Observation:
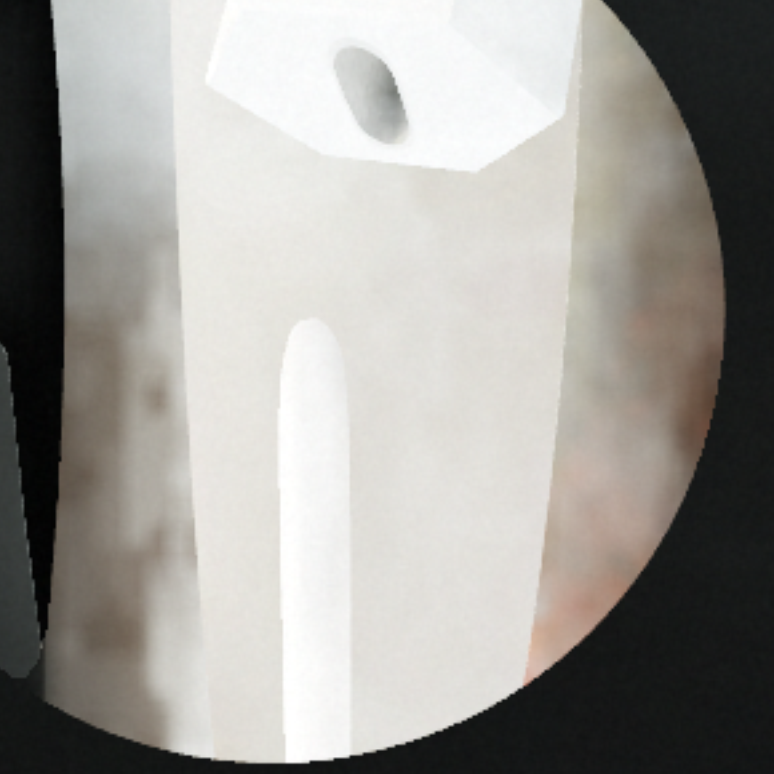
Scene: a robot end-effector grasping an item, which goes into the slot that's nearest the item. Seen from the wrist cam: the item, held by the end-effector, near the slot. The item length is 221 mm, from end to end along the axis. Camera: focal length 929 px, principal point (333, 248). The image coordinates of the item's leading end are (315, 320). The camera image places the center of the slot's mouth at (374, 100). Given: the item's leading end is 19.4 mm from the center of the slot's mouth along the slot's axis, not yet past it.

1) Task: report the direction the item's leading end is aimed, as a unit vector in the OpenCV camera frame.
[-0.02, -0.96, 0.27]
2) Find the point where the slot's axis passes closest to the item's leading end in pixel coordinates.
(334, 280)
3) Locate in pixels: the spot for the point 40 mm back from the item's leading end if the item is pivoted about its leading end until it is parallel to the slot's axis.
(237, 673)
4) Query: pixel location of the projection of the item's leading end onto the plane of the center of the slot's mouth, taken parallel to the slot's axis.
(348, 172)
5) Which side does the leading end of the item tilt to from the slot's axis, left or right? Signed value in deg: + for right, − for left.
-13
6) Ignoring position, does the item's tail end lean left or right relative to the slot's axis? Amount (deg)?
Right, 13 degrees
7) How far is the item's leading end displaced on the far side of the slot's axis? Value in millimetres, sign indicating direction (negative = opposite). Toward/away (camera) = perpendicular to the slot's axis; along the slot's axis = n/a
+22.4
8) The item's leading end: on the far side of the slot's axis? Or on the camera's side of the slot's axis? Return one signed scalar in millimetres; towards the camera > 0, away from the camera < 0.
-22.4
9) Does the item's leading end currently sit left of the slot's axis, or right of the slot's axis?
Left
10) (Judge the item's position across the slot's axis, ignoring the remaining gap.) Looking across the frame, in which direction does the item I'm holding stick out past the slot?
To the left.
